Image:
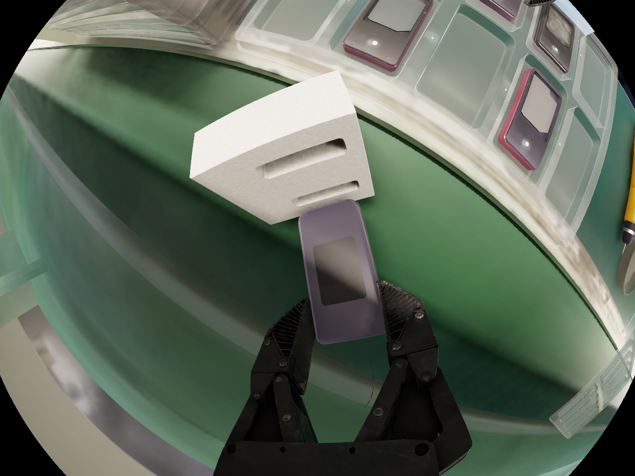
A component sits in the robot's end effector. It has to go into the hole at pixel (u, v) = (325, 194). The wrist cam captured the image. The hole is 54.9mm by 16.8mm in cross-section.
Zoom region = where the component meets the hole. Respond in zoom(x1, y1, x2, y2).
zoom(200, 150, 440, 390)
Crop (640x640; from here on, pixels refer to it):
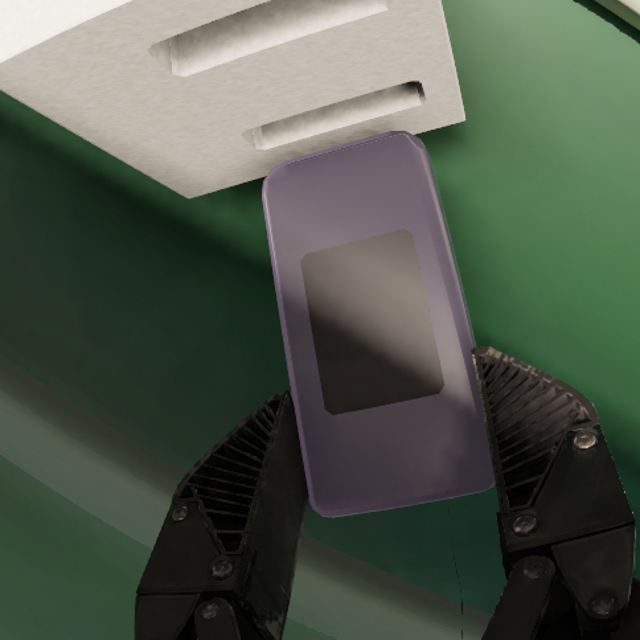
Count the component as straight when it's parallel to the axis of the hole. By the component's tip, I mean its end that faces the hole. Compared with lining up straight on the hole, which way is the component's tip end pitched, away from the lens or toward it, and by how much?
Away from the lens, 4°
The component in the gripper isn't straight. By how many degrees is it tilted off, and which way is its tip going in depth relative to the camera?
4°, tip away from the camera
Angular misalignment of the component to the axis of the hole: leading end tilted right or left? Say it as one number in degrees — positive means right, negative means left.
0
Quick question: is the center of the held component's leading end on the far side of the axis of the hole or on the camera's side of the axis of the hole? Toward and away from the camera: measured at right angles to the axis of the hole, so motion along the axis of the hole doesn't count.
far side
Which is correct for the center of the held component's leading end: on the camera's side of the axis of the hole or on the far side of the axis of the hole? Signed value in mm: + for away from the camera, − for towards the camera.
20.2
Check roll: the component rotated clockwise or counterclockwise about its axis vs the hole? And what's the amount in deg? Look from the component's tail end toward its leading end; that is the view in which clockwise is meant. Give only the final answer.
1° clockwise
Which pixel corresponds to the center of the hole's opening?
(334, 116)
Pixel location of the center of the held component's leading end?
(341, 153)
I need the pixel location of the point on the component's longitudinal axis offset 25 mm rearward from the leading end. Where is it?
(356, 224)
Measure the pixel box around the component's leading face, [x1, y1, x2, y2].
[273, 126, 410, 177]
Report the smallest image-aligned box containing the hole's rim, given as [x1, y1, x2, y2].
[237, 78, 427, 151]
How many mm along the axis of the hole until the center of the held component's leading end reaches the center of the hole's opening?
3.5 mm
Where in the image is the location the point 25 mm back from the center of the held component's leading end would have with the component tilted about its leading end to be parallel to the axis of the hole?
(356, 226)
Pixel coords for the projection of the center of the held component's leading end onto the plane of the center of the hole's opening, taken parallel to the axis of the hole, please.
(339, 143)
